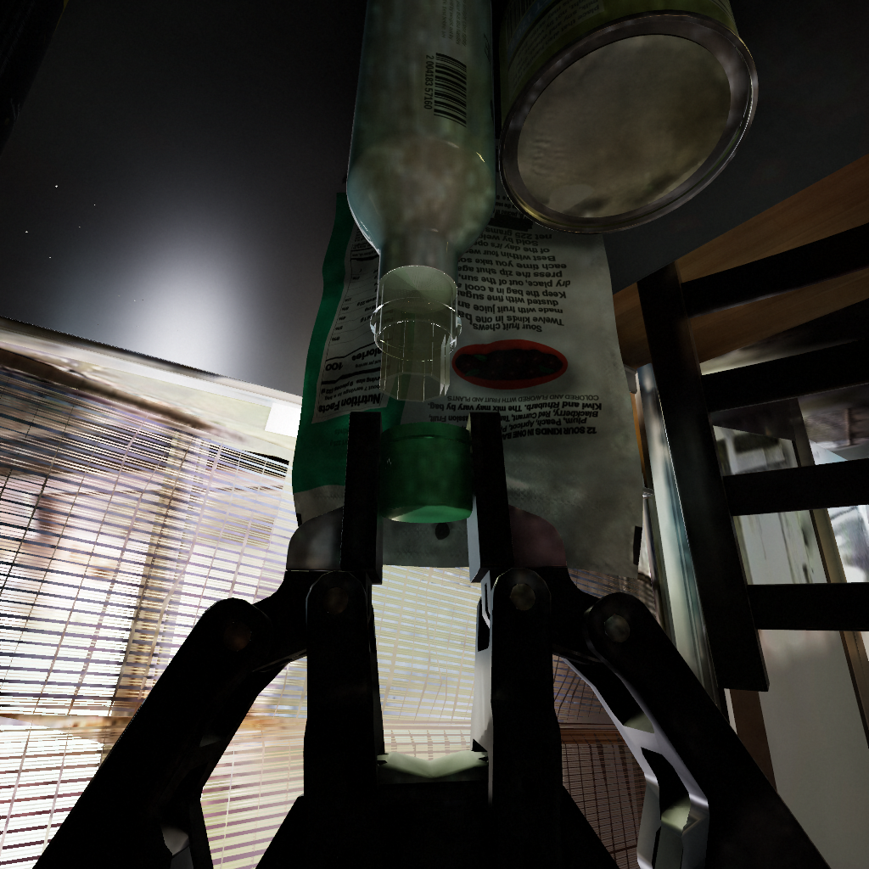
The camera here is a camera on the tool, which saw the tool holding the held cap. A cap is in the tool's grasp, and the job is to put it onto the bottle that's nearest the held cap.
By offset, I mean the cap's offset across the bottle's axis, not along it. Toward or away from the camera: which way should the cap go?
Away from the camera
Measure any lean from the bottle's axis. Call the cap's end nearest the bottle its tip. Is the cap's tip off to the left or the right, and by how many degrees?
The left, 2°
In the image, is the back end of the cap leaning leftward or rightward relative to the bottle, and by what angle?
Rightward, 2°
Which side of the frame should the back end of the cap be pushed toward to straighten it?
Left
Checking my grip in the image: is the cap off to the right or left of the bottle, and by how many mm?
Right, 4.1 mm
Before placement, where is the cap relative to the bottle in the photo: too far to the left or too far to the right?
It's too far to the right.
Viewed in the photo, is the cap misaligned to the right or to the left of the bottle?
Right
